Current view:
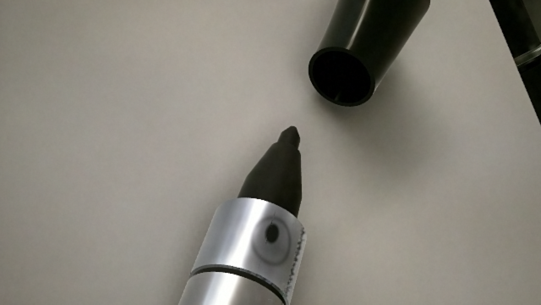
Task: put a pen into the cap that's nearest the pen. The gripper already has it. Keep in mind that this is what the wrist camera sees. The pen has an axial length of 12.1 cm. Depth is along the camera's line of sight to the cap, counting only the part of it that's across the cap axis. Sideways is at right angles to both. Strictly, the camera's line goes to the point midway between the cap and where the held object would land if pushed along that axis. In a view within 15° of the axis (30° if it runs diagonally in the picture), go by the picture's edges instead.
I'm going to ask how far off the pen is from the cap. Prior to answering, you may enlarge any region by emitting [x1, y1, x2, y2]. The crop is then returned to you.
[140, 0, 430, 290]
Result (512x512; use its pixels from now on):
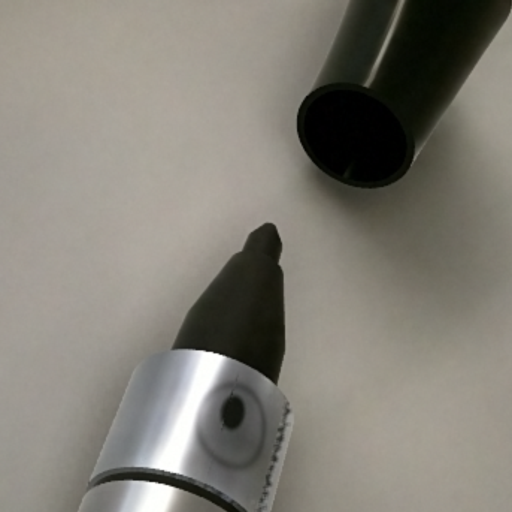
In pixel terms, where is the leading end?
(270, 225)
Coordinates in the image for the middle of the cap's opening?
(354, 137)
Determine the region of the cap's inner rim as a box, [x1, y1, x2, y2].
[304, 89, 406, 181]
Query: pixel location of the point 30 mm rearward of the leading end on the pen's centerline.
(192, 460)
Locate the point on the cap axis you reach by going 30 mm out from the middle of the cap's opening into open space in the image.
(252, 298)
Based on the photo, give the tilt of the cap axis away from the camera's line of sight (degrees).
41 deg
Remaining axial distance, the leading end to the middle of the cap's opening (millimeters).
22.9 mm
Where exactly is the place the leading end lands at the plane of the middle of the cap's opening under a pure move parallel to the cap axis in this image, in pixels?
(347, 109)
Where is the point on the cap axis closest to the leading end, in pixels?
(280, 255)
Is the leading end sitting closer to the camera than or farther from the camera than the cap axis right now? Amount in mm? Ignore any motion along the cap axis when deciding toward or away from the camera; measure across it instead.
closer, 3.2 mm
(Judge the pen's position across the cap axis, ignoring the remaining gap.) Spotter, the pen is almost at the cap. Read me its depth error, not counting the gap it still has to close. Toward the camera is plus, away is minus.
+3.2 mm
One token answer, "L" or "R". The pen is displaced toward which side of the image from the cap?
L
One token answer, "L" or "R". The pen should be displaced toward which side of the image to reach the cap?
R
